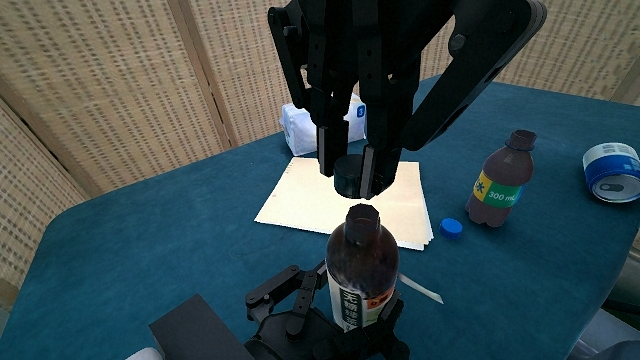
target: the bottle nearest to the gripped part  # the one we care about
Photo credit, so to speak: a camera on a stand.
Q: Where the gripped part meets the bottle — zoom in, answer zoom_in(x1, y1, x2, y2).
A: zoom_in(300, 150, 410, 260)
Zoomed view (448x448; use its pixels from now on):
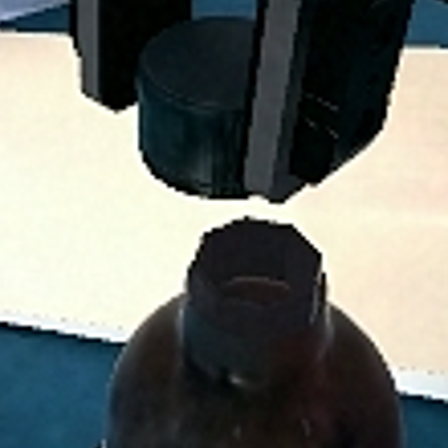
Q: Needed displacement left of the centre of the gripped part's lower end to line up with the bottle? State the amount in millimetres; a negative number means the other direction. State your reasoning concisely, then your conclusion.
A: Lower end at (221, 145), bottle at (257, 260)
Gap along the axis ≈ 22.7 mm
Pushed straight on, it lands at (220, 235)
Its miss has a component of 37.1 px left
Scale that way ≈ 5.32 px/mm
Offset = 37.1 / 5.32 = 7.0 mm
So: -7.0
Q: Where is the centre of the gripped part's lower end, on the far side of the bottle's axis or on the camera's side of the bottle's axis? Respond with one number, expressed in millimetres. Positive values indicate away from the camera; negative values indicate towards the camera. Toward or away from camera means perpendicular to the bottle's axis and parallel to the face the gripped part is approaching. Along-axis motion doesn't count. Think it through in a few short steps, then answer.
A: Lower end at (221, 145), bottle at (257, 260)
Gap along the axis ≈ 22.7 mm
Pushed straight on, it lands at (220, 235)
Its miss has a component of 23.7 px away from the camera
Scale that way ≈ 3.79 px/mm
Offset = 23.7 / 3.79 = 6.3 mm
So: 6.3
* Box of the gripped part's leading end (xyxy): [138, 96, 306, 201]
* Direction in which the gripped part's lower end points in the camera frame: [0.06, 0.79, 0.61]
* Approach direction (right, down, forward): [0.08, 0.78, 0.61]
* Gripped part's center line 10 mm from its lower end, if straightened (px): (222, 100)
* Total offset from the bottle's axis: 9.4 mm
